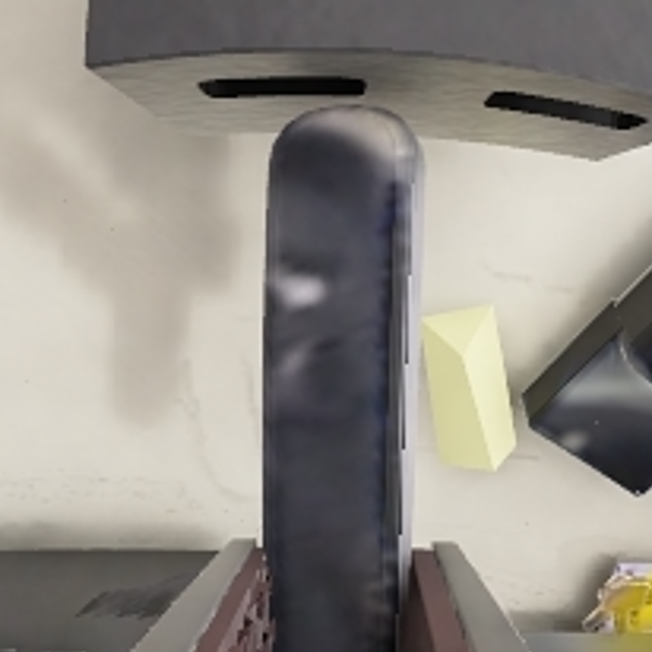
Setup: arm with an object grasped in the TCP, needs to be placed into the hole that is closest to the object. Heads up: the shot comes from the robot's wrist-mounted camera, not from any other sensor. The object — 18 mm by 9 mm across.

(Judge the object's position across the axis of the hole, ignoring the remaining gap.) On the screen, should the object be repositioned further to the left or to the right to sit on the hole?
It should be repositioned further to the left.
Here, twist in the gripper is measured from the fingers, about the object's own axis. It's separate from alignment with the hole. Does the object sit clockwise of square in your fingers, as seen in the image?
No
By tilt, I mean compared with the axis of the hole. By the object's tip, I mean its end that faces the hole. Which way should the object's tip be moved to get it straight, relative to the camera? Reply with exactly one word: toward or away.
toward
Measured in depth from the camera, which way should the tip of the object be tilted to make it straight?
Toward the camera
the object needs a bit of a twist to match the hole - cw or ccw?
cw
